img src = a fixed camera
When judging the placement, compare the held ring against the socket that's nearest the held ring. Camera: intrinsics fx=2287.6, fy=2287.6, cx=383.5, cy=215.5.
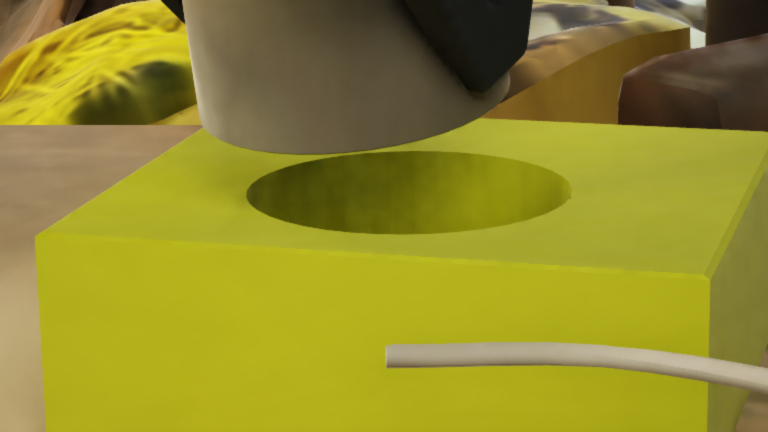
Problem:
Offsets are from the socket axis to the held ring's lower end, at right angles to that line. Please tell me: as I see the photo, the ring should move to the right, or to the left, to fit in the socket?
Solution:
To the right
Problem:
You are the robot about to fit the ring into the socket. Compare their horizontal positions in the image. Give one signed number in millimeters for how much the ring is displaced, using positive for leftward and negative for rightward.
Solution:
+9.4 mm
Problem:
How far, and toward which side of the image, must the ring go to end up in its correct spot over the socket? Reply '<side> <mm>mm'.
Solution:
right 9.4mm
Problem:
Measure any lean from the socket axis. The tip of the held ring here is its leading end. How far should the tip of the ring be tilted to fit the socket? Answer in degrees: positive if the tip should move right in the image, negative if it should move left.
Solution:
-5°
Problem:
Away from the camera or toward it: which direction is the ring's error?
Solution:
Away from the camera.
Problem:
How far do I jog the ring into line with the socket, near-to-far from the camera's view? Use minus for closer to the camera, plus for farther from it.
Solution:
-2.5 mm
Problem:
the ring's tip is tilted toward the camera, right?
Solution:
no
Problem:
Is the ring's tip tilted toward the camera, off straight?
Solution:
No.
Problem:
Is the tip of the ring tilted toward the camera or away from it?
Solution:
away
